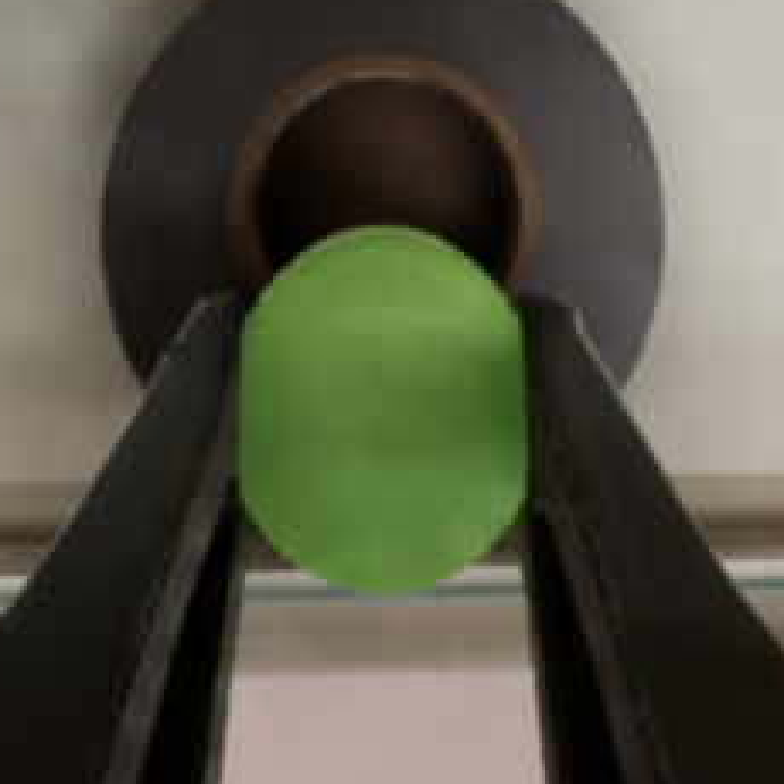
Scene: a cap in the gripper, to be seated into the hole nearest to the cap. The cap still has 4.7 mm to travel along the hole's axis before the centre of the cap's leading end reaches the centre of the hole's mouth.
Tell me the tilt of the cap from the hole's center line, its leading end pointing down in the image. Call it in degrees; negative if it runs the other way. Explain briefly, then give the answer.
Leading end at [382, 371]
10 mm back along its center line: [382, 389]
If it were straight, that would be at [383, 394]
The difference has a component of 5.1 px up in the image
At about 11.37 px/mm, that's 5.1 / 11.37 = 0.4 mm
Its tail end leans asin(0.4 / 10) = 2° that way, so its leading end points down in the image
=> 2
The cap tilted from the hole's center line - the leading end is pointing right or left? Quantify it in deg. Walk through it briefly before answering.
Leading end at [382, 371]
10 mm back along its center line: [382, 389]
If it were straight, that would be at [383, 394]
The difference has a component of 0.5 px left
At about 10.26 px/mm, that's 0.5 / 10.26 = 0.0 mm
Its tail end leans asin(0.0 / 10) = 0° that way
=> 0 degrees
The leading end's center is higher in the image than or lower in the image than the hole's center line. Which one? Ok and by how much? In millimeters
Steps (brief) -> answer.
Leading end at [382, 371], hole at [383, 210]
Gap along the axis ≈ 4.7 mm
Pushed straight in, it lands at [382, 362]
Its miss has a component of 152.2 px down in the image
Scale that way ≈ 9.44 px/mm
Offset = 152.2 / 9.44 = 16.1 mm
=> lower, 16.1 mm
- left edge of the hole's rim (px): [245, 210]
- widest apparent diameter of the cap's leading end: 307 px
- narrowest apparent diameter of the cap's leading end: 275 px
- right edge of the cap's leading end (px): [520, 371]
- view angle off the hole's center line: 3 degrees
